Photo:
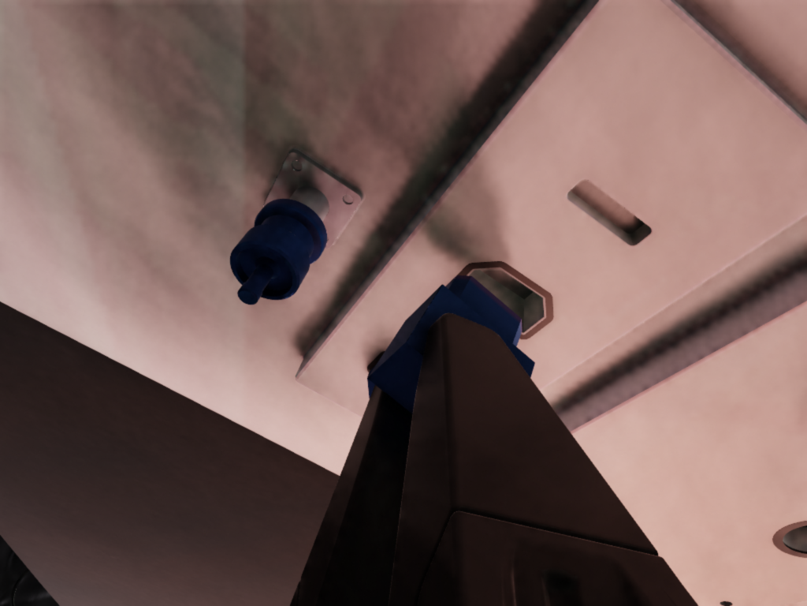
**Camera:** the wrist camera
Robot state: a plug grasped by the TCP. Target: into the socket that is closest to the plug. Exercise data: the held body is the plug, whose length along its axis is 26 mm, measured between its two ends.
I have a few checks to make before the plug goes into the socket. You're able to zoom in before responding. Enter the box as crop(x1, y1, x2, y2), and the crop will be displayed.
crop(390, 180, 600, 390)
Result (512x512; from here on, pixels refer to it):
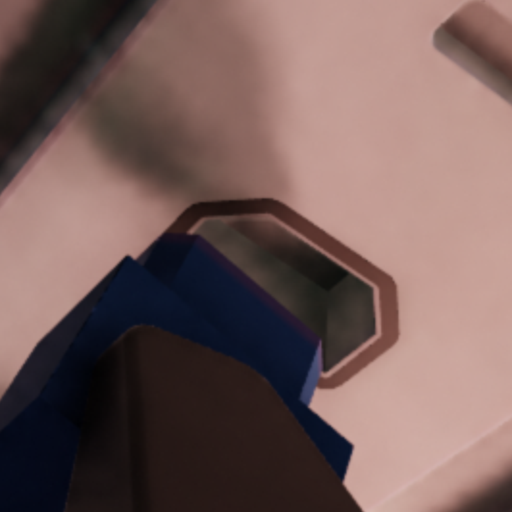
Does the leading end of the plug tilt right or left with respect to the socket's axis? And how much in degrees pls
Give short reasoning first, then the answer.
Leading end at (228, 313)
10 mm back along its center line: (191, 390)
If it were straight, that would be at (216, 402)
The difference has a component of 26.5 px left
At about 13.84 px/mm, that's 26.5 / 13.84 = 1.9 mm
Its tail end leans asin(1.9 / 10) = 11° that way, so its leading end points right
Answer: Right, 11°
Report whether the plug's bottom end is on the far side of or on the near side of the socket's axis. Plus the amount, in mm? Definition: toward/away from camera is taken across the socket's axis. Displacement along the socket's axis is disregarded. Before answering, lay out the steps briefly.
Leading end at (228, 313), socket at (281, 289)
Gap along the axis ≈ 9.1 mm
Pushed straight in, it lands at (237, 244)
Its miss has a component of 40.6 px to the near side
Scale that way ≈ 9.16 px/mm
Offset = 40.6 / 9.16 = 4.4 mm
Answer: Near side, 4.4 mm
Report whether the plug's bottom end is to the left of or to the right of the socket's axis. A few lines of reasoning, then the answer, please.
Leading end at (228, 313), socket at (281, 289)
Gap along the axis ≈ 9.1 mm
Pushed straight in, it lands at (237, 244)
Its miss has a component of 48.5 px left
Scale that way ≈ 11.87 px/mm
Offset = 48.5 / 11.87 = 4.1 mm
Answer: Left
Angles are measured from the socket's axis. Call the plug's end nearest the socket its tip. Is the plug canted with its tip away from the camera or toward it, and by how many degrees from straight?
Tip away from the camera, 4°
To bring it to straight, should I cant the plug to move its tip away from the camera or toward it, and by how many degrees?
Tip toward the camera, 4°
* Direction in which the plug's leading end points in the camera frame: [0.39, -0.55, 0.74]
